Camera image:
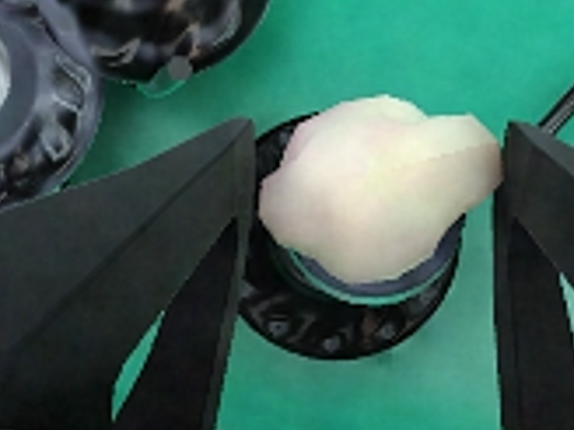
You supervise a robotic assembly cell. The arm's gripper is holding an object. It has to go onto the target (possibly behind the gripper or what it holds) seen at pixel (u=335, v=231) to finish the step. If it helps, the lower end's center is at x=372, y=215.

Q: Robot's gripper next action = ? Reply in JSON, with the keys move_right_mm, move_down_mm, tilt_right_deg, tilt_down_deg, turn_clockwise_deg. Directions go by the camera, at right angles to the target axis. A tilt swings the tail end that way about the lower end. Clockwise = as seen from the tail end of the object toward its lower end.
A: {"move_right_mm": -5.1, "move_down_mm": 1.7, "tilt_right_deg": 0, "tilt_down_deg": 11, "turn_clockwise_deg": 0}
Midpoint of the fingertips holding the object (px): x=376, y=159
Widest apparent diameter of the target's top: 127 px
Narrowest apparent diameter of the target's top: 124 px
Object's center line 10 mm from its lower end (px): x=374, y=195
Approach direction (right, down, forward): [-0.04, 0.11, 0.99]
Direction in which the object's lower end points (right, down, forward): [-0.03, 0.29, 0.96]

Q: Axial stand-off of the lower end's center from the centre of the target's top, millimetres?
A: Hard to tell when looking along the axis: roughly 0 to 11 mm. A look from the side would help.
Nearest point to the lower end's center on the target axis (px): x=335, y=227
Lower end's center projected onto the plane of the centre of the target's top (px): x=370, y=219
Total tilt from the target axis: 11 degrees
